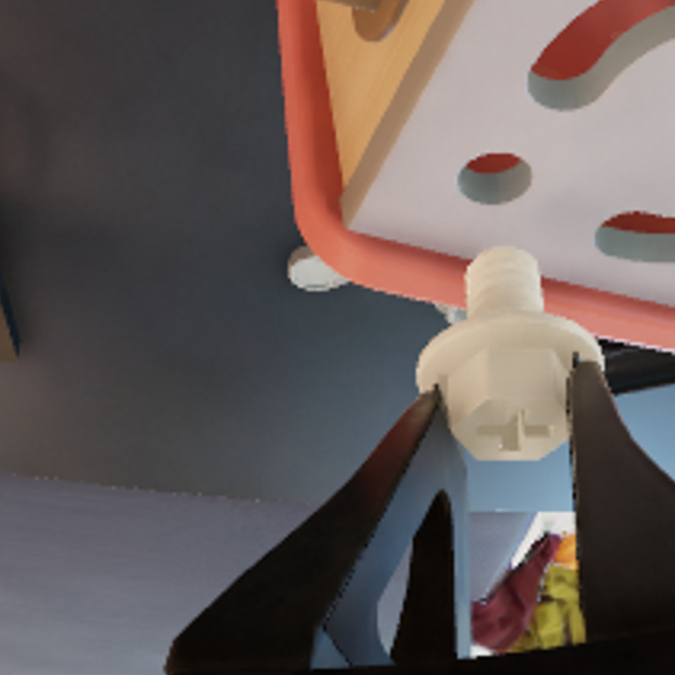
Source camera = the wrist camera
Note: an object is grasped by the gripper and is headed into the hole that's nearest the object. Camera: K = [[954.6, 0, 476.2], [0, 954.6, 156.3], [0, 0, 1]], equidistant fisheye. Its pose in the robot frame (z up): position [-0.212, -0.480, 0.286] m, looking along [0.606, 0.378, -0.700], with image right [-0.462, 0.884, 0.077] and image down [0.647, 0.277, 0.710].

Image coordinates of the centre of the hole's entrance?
[495, 179]
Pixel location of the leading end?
[503, 264]
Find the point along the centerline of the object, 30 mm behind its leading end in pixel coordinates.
[513, 390]
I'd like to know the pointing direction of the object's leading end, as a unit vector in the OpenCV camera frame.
[-0.04, -0.65, 0.76]
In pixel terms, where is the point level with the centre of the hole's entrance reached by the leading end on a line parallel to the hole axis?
[495, 196]
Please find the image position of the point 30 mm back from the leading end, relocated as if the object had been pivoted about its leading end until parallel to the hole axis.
[519, 397]
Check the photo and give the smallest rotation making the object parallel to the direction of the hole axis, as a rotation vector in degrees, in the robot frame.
[-4, 3, 0]
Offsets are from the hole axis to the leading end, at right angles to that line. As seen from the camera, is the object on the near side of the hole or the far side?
far
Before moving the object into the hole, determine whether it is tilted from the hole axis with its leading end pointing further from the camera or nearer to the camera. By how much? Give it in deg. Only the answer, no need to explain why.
Further, 5°
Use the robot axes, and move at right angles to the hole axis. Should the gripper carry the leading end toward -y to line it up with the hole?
Yes
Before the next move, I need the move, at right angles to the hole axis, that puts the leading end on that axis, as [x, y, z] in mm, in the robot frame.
[-4.3, -2.3, 0.0]
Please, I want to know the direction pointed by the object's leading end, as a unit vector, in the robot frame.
[0.06, 0.07, -1.00]
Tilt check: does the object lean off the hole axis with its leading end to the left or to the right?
Right
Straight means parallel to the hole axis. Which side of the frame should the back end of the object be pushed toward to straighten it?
Right
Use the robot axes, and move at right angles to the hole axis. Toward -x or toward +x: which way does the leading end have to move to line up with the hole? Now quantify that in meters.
-x, 0.0043 m
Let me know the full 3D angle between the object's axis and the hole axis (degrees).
5°
